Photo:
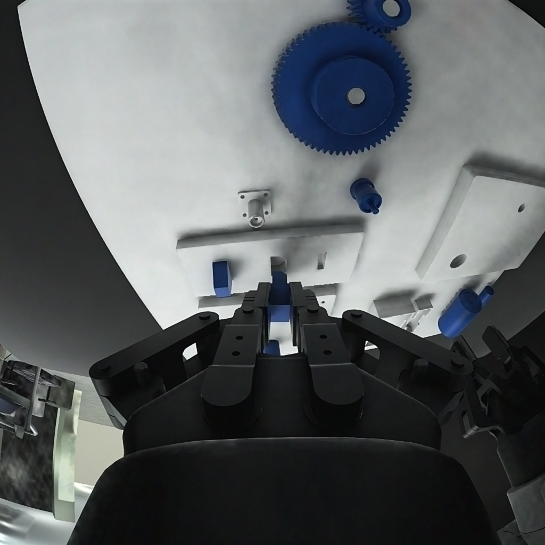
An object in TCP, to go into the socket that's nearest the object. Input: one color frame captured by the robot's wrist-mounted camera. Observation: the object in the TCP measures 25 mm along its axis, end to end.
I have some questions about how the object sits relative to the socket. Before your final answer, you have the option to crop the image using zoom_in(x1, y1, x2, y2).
zoom_in(230, 230, 340, 340)
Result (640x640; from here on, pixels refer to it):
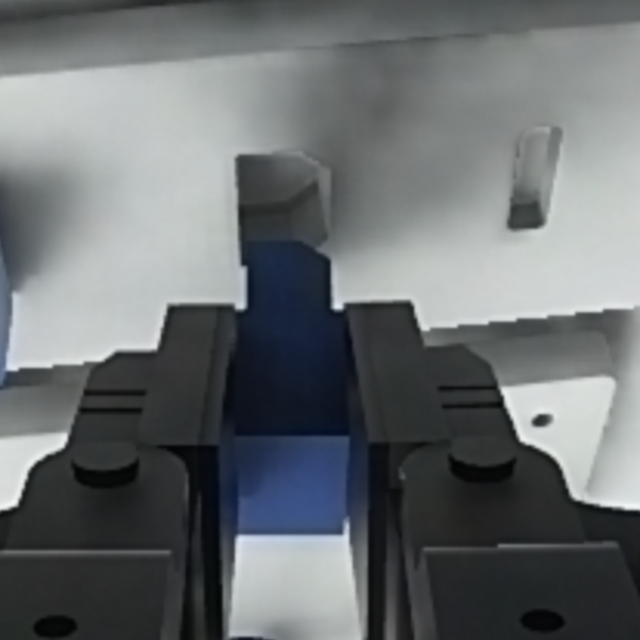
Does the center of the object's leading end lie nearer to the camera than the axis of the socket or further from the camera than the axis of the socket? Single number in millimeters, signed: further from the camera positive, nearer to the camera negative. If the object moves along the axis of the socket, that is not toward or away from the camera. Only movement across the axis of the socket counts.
5.1
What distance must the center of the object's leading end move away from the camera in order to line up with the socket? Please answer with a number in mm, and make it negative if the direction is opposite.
-5.1
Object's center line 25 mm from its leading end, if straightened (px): [316, 480]
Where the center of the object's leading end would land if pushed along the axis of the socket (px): [280, 240]
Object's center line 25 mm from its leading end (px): [290, 485]
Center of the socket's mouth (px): [283, 210]
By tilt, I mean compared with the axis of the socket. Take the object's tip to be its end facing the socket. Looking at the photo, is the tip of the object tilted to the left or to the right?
To the right.
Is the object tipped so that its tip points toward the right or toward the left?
Its tip points toward the right.
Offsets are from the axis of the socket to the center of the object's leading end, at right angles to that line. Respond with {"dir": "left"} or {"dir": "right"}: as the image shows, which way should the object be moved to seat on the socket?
{"dir": "right"}
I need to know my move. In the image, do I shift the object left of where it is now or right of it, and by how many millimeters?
Right of it, 0.9 mm
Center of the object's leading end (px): [287, 289]
